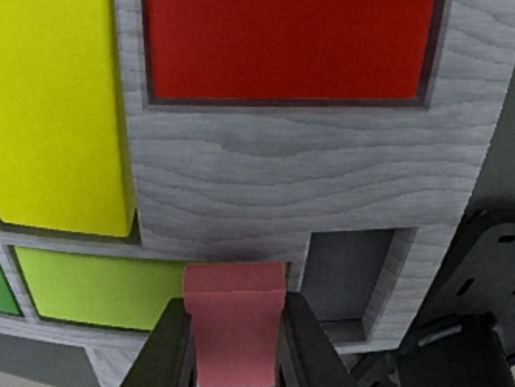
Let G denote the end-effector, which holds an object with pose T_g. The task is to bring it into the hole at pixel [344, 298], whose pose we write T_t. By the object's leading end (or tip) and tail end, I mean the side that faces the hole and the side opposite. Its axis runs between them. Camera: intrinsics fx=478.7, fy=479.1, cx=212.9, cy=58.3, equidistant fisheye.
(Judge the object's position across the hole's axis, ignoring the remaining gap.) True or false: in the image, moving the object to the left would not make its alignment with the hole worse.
False
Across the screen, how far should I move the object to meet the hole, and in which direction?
24.9 mm to the right
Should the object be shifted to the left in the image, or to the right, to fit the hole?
It should be shifted to the right.
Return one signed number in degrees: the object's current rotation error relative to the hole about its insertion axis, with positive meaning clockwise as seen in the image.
-3
